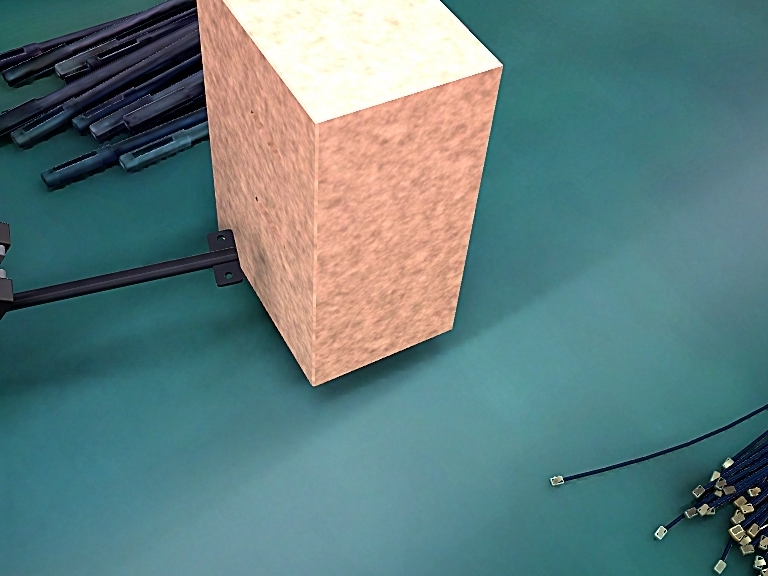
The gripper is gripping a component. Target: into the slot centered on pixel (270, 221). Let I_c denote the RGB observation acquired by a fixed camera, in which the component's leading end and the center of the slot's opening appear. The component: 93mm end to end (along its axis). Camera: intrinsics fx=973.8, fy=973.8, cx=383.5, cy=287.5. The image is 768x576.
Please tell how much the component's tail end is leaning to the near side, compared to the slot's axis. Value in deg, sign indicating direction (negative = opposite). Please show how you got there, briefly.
If it were straight, the component would be seen about 76° from end-on
It's seen about 90° from end-on
Its tail end leans 90 - 76 = 14° to the far side, so its leading end points to the near side
So: -14
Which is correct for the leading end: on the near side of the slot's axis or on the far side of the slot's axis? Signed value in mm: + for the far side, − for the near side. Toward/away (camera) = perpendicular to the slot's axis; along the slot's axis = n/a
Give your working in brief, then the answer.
Leading end at x=237, y=254, slot at x=270, y=221
Gap along the axis ≈ 9.2 mm
Pushed straight in, it lands at x=268, y=243
Its miss has a component of 9.1 px to the far side
Scale that way ≈ 0.98 px/mm
Offset = 9.1 / 0.98 = 9.3 mm
So: 9.3
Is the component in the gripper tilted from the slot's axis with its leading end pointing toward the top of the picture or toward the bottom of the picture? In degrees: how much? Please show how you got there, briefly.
Leading end at x=237, y=254
50 mm back along its center line: x=54, y=293
If it were straight, that would be at x=59, y=317
The difference has a component of 24.2 px toward the top of the picture
At about 3.8 px/mm, that's 24.2 / 3.8 = 6.4 mm
Its tail end leans asin(6.4 / 50) = 7° that way, so its leading end points toward the bottom of the picture
So: 7° down
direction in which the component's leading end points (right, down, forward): [0.97, -0.22, 0.13]
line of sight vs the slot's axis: 74°
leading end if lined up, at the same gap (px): x=238, y=232
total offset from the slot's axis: 10.8 mm
